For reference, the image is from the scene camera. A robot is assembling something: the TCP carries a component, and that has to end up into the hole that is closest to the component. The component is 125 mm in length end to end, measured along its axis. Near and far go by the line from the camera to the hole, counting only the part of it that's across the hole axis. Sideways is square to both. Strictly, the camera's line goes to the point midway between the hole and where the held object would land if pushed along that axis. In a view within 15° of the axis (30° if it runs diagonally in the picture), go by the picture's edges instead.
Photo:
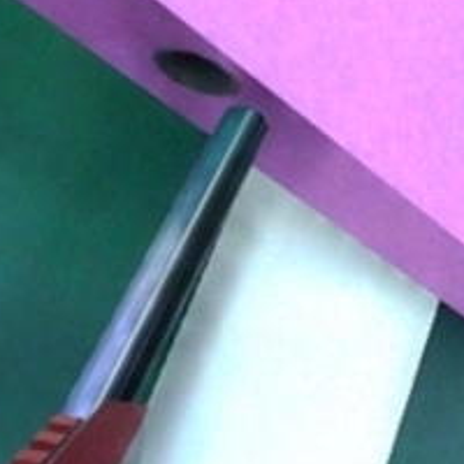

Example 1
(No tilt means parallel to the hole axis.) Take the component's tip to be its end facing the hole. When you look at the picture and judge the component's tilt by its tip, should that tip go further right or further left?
The tip should go further left.
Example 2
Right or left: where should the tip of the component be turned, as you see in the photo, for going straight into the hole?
left
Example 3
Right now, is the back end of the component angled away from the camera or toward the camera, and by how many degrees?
Toward the camera, 12.5 degrees
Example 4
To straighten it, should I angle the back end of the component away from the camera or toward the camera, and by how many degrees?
Away from the camera, 12.5 degrees
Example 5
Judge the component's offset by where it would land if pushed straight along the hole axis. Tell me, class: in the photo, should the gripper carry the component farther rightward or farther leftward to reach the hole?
It should carry it farther leftward.
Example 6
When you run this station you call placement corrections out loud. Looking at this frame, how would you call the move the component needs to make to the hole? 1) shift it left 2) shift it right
1
